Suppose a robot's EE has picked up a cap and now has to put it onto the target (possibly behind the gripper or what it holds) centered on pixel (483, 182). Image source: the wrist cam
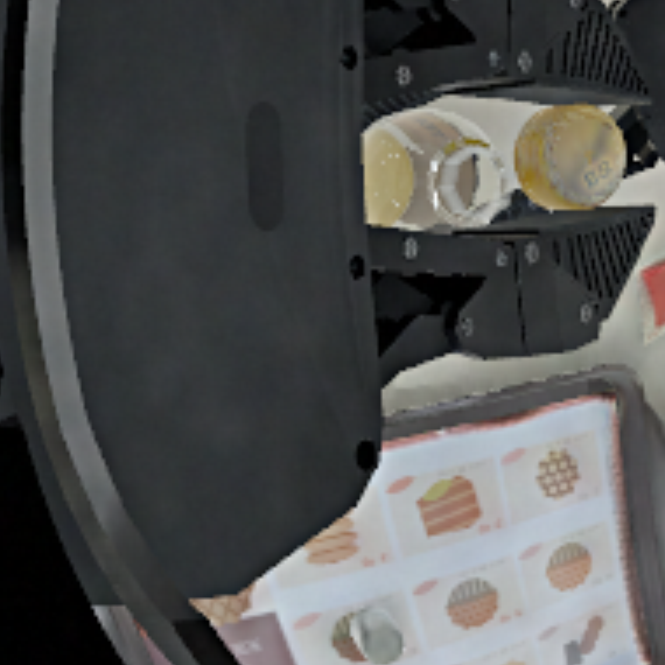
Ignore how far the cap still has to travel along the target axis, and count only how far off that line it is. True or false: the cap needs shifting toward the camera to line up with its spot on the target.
True

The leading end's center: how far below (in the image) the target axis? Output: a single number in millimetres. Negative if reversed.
-7.2

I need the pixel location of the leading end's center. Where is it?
(556,158)

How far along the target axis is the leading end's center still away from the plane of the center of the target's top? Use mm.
Hard to tell at this size: probably 36 to 62 mm. A closer look would help.

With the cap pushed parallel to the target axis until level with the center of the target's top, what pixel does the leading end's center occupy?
(497,161)

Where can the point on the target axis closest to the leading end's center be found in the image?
(541,182)
